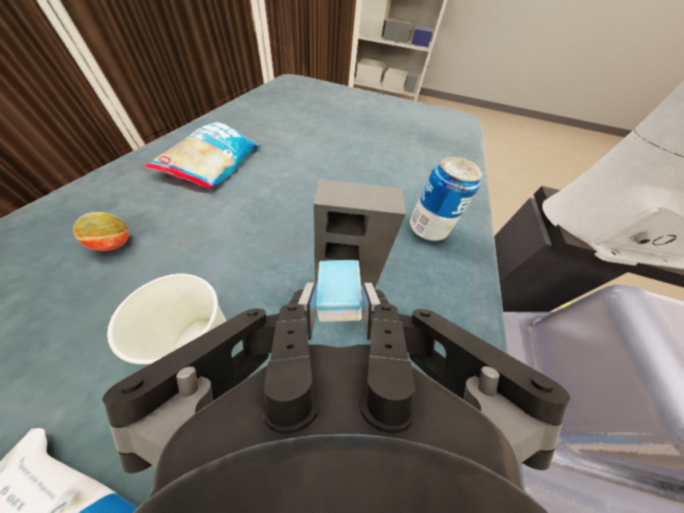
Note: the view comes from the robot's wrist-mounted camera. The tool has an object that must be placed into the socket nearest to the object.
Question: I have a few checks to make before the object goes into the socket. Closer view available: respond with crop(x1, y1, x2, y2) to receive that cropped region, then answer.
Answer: crop(260, 210, 410, 360)
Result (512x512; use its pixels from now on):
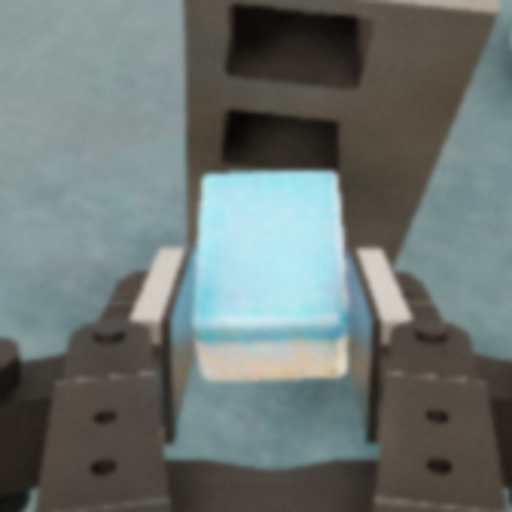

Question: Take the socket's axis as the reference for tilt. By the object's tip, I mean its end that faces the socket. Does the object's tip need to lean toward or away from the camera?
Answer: It needs to lean toward the camera.

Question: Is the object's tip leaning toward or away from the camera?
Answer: It's leaning away from the camera.

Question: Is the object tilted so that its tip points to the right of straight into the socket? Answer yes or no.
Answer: no

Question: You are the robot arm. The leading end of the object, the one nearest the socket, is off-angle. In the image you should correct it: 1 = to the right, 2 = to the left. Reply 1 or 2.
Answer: 1

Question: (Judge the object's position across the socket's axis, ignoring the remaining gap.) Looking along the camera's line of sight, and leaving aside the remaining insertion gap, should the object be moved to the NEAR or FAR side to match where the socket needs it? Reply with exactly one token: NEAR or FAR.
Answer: FAR

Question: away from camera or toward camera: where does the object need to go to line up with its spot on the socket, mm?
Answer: away from camera, 4.2 mm

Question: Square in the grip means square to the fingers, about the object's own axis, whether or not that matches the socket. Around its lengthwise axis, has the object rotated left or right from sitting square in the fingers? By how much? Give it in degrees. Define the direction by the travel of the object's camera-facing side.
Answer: Left, 3°

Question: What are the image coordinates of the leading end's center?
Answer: (271, 200)

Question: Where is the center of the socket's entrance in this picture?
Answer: (282, 143)

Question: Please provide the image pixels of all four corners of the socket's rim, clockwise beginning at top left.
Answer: (223, 108), (350, 122), (336, 175), (221, 163)

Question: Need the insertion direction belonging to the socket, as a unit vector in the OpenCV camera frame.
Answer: [0.06, -0.79, 0.61]

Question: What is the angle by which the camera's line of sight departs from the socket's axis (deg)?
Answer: 51°

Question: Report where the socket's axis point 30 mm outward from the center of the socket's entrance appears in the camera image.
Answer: (275, 240)

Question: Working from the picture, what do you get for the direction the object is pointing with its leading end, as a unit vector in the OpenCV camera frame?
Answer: [-0.01, -0.71, 0.71]

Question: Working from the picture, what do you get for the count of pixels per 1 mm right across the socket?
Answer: 3.8

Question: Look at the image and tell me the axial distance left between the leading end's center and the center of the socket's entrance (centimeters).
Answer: 2.14 cm

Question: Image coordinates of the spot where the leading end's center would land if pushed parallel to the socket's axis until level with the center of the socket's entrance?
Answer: (277, 133)

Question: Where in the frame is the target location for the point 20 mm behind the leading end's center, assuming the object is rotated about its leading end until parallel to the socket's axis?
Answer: (265, 272)
